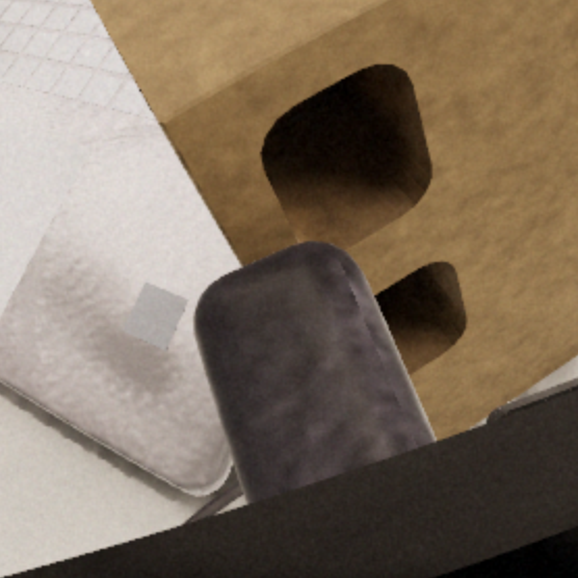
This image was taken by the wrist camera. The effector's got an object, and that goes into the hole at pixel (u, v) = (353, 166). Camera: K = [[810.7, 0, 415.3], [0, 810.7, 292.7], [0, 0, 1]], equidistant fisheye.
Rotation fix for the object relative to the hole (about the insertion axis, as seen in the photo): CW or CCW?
CW
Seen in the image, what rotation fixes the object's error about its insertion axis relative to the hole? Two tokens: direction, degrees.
clockwise 2
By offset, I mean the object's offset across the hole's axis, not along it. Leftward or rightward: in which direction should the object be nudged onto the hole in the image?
Rightward
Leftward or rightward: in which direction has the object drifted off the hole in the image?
Leftward
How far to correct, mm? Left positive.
-23.7 mm
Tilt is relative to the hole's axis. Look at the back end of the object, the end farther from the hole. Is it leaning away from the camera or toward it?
Away
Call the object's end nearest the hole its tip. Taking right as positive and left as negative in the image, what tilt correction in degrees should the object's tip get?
-12°
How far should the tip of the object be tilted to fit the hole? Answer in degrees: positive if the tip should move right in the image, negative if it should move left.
-12°
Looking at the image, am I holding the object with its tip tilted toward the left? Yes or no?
No
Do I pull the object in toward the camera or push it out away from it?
Pull it in toward the camera, 3.7 mm.
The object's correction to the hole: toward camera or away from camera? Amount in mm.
Toward camera, 3.7 mm.
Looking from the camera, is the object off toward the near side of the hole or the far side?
Far side
